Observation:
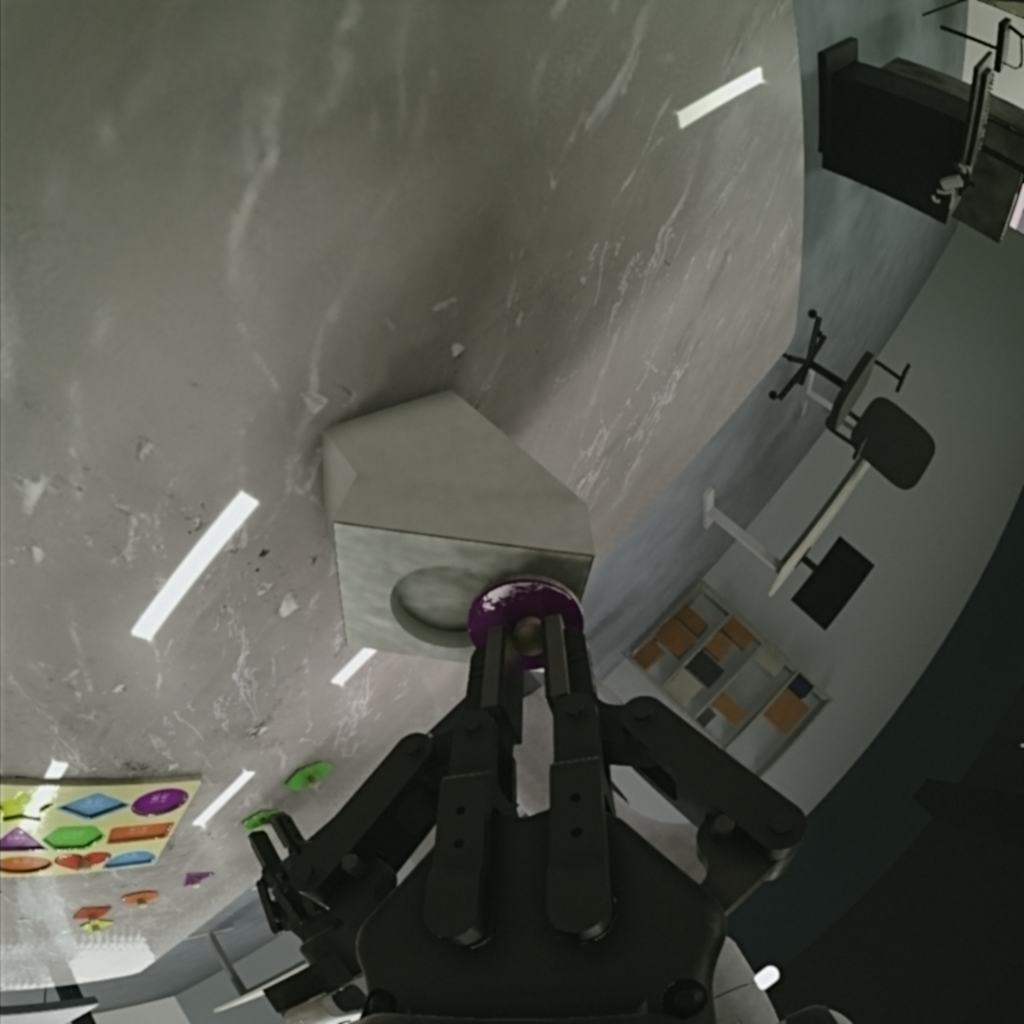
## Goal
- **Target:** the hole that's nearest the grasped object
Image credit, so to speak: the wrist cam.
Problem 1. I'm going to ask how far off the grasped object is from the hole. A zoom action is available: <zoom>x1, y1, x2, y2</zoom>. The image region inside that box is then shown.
<zoom>280, 450, 680, 850</zoom>
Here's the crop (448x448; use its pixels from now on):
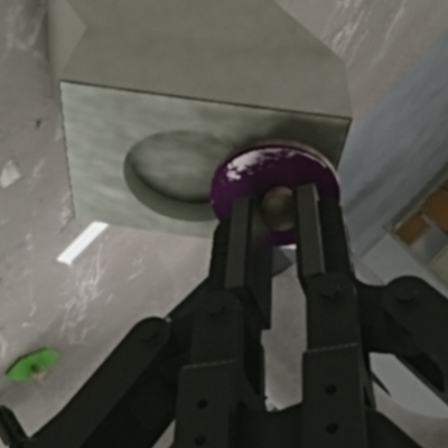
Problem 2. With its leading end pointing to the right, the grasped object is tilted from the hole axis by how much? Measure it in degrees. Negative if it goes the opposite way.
+2
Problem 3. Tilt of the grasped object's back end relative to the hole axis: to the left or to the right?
Left
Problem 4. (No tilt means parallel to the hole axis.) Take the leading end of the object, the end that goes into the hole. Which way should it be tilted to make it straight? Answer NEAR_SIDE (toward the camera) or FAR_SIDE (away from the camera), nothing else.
NEAR_SIDE
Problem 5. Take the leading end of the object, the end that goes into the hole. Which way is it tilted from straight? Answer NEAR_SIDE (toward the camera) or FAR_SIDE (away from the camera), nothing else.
FAR_SIDE
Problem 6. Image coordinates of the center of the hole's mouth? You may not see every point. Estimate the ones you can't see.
(186, 179)
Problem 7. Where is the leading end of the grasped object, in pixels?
(275, 192)
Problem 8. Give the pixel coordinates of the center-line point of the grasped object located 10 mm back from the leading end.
(274, 212)
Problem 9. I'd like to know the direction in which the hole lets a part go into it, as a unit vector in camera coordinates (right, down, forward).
[0.03, -0.56, 0.83]
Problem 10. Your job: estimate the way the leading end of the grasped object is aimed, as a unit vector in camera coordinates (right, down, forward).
[0.05, -0.42, 0.91]
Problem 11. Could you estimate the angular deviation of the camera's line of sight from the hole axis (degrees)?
46
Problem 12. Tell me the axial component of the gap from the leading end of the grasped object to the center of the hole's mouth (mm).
3.7
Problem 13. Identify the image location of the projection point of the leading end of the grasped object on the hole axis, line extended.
(185, 187)
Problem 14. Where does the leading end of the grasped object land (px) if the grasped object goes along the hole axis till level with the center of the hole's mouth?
(275, 184)
